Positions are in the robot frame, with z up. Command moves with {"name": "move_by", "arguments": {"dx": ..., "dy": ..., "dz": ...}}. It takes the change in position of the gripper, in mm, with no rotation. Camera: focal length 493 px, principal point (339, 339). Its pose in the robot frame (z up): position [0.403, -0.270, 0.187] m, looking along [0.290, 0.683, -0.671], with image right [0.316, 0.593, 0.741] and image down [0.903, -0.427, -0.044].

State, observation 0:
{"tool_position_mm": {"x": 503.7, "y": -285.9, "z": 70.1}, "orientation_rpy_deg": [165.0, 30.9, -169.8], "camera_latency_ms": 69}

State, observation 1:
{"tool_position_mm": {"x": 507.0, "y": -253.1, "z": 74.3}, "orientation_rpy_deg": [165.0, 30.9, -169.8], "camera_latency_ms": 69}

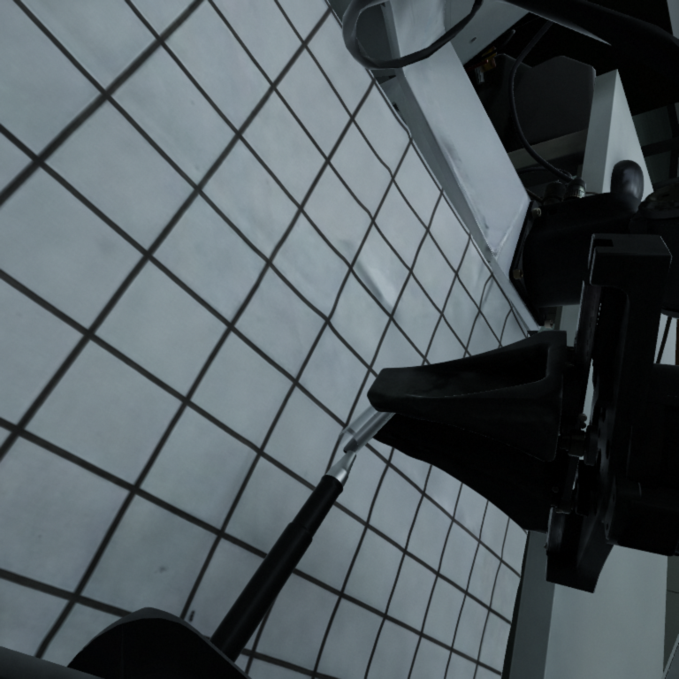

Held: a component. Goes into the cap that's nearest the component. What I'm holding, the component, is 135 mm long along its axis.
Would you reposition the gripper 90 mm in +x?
{"name": "move_by", "arguments": {"dx": 90.0, "dy": 0.0, "dz": 0.0}}

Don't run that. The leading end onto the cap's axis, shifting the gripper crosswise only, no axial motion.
{"name": "move_by", "arguments": {"dx": -1.7, "dy": 0.0, "dz": -3.9}}

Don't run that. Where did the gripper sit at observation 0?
{"x": 503.7, "y": -285.9, "z": 70.1}

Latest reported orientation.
[165.0, 30.9, -169.8]
